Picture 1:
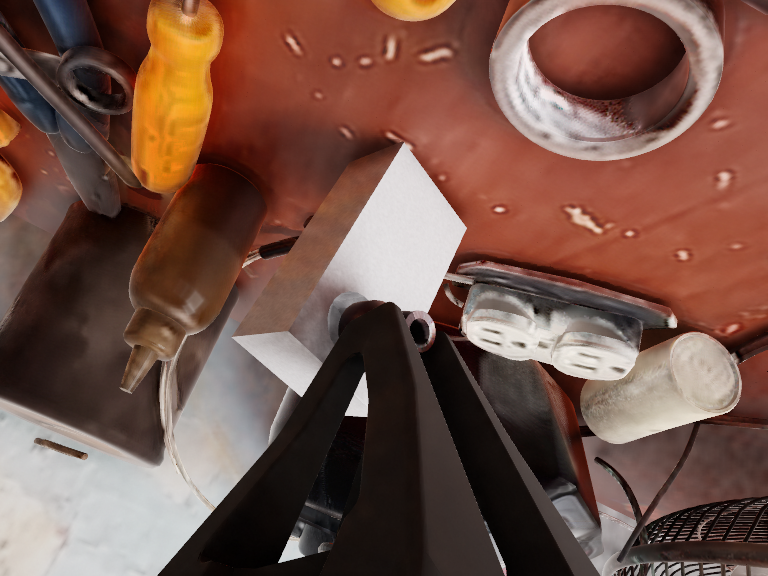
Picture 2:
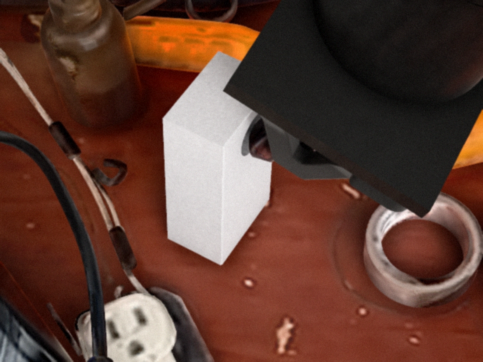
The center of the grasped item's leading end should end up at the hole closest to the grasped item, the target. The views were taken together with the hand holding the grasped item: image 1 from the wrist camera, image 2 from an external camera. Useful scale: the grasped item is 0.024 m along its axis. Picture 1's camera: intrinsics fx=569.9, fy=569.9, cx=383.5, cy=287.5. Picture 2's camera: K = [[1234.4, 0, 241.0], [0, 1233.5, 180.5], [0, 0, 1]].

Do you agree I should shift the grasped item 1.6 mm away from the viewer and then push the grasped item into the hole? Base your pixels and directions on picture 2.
No. Tilt the grasped item's back end 7° toward the bottom of the picture and 5° away from the viewer, pivoting on its leading end. Then make that move, and push it straight in.
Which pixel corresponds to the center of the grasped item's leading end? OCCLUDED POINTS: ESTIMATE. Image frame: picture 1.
(360, 331)
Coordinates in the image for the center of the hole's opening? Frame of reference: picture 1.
(354, 325)
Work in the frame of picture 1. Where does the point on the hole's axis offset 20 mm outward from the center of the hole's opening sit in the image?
(409, 320)
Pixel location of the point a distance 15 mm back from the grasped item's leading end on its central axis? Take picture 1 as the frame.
(396, 332)
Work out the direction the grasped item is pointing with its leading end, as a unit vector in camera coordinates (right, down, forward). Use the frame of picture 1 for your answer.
[-0.62, 0.04, 0.79]
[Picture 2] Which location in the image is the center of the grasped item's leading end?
(256, 135)
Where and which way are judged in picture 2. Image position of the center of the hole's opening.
(254, 132)
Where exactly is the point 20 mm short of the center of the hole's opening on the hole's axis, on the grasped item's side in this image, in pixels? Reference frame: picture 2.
(301, 155)
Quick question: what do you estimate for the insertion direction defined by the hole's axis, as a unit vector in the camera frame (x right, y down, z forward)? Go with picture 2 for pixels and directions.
[-0.86, -0.41, 0.29]
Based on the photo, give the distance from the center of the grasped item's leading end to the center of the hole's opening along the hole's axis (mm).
1.7
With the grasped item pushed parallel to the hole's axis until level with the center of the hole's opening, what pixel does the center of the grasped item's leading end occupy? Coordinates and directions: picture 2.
(252, 133)
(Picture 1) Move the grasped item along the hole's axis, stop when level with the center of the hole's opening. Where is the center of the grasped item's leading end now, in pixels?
(355, 331)
